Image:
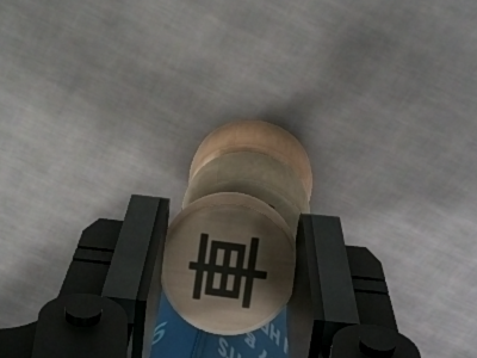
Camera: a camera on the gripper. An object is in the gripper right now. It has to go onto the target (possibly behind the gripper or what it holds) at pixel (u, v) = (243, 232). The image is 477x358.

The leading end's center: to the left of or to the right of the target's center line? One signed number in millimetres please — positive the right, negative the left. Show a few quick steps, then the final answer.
Leading end at [228, 255], target at [243, 232]
Gap along the axis ≈ 7.7 mm
Pushed straight on, it lands at [232, 229]
Its miss has a component of 10.9 px to the left
Scale that way ≈ 5.18 px/mm
Offset = 10.9 / 5.18 = 2.1 mm
So: -2.1
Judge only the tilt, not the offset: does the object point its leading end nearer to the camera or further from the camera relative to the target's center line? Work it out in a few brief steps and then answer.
If it were straight, the object would be seen about 41° from end-on
It's seen about 15° from end-on
Its tail end leans 41 - 15 = 26° nearer to the camera, so its leading end points further from the camera
So: further
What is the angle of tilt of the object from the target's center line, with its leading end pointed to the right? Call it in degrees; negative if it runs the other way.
-2
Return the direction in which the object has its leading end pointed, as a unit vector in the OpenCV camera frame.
[0.02, -0.12, 0.99]
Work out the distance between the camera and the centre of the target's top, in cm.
19.2 cm
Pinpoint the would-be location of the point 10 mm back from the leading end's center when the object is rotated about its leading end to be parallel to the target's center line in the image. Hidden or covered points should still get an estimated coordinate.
[223, 291]
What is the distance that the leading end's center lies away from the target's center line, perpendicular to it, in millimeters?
2.1 mm
